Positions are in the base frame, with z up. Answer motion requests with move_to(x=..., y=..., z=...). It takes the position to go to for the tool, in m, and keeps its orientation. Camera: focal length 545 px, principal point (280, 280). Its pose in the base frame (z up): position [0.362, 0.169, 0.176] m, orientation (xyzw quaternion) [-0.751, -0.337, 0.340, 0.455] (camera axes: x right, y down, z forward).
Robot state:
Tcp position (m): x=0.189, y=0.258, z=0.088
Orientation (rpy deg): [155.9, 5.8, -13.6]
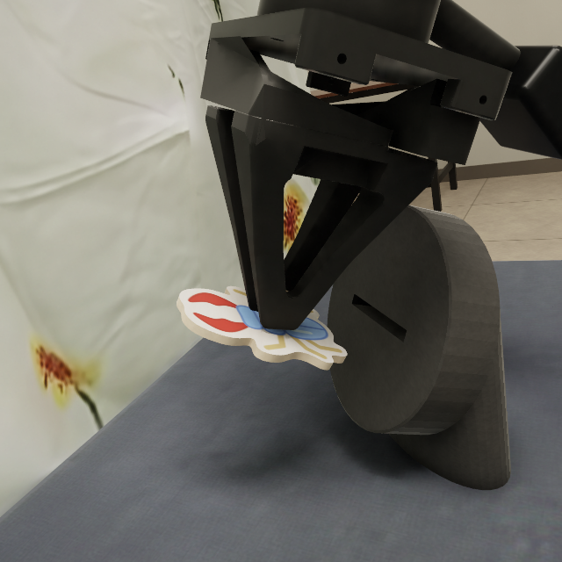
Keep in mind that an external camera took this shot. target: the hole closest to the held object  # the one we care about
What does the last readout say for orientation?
[155.9, 5.8, -13.6]
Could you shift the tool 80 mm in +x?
move_to(x=0.269, y=0.258, z=0.088)
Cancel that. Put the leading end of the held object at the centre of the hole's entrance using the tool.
move_to(x=0.188, y=0.285, z=0.085)
